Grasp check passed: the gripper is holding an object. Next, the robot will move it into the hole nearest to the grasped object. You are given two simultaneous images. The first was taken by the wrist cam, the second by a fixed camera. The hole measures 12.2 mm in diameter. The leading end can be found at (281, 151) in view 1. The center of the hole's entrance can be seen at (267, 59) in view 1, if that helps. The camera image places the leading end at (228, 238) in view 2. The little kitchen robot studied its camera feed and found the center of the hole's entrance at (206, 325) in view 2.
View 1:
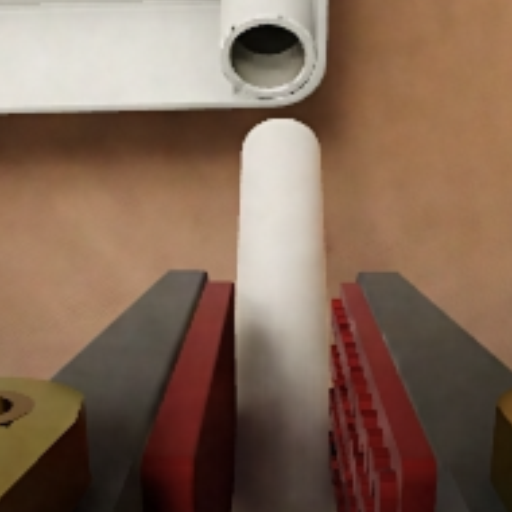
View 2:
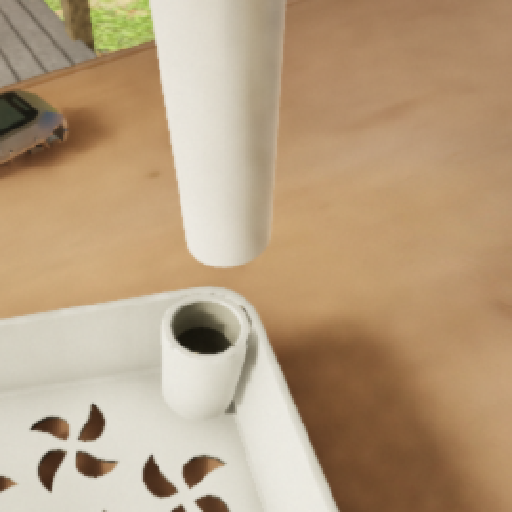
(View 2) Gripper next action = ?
Swing the object's rear end 8° to the right and 3° away from the viewer, pivoting on its leading end. Move the object 1 mm to the left and 3 mm toward the viewer. Then push it straight in.
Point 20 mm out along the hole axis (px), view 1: (267, 146)
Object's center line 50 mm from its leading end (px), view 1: (281, 389)
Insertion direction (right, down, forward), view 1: [-0.01, -0.87, 0.49]
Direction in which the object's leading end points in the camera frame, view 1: [0.00, -0.78, 0.62]
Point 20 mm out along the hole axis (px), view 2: (217, 244)
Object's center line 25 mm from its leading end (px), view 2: (219, 65)
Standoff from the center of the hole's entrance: 19 mm
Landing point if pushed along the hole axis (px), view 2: (215, 315)
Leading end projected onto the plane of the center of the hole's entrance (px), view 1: (280, 70)

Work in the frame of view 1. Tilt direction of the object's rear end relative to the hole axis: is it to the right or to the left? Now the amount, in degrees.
0°

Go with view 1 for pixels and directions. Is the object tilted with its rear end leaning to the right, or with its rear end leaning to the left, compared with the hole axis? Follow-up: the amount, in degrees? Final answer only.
0°

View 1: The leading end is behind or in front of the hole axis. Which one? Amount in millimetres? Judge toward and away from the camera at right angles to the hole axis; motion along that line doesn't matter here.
Behind, 2 mm

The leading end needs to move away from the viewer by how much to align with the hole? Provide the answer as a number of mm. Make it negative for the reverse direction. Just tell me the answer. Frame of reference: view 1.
-2
